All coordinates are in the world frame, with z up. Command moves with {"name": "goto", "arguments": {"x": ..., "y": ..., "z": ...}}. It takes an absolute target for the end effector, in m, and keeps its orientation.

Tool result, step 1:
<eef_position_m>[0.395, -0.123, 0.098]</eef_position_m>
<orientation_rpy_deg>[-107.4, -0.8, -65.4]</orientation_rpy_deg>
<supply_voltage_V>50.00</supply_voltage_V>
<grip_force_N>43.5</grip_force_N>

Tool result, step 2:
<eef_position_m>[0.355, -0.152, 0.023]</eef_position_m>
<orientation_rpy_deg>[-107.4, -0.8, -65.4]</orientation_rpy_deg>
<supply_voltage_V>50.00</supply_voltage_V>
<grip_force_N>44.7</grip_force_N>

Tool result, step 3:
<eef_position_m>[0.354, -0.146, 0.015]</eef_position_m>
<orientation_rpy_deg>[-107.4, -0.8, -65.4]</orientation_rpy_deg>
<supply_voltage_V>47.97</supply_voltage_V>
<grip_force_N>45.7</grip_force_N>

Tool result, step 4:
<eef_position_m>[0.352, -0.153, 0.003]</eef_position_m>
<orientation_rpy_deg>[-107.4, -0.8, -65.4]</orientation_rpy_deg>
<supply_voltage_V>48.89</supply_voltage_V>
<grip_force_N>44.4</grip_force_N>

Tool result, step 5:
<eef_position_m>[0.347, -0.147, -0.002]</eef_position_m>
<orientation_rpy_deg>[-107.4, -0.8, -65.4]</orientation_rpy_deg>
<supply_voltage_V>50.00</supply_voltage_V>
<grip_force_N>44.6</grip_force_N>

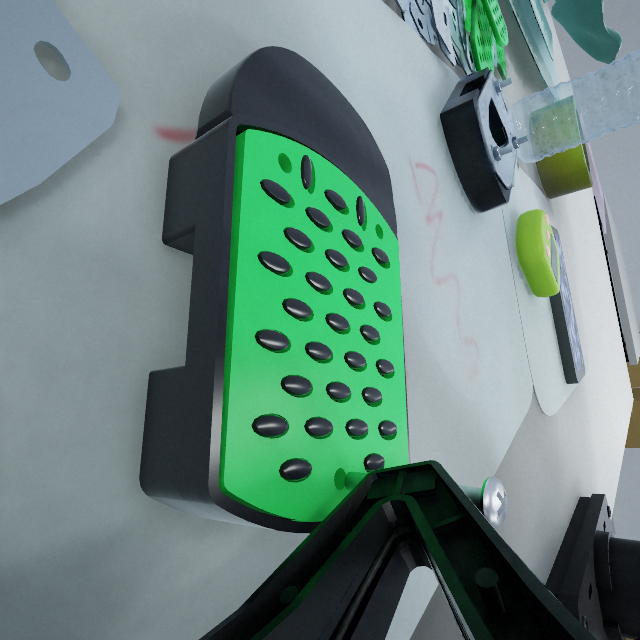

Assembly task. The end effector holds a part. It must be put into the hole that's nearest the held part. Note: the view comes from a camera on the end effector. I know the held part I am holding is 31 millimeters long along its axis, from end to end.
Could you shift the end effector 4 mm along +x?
{"name": "goto", "arguments": {"x": 0.351, "y": -0.147, "z": -0.002}}
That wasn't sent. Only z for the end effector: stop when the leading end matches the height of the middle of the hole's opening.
{"name": "goto", "arguments": {"x": 0.347, "y": -0.147, "z": -0.003}}
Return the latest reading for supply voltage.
50.00 V
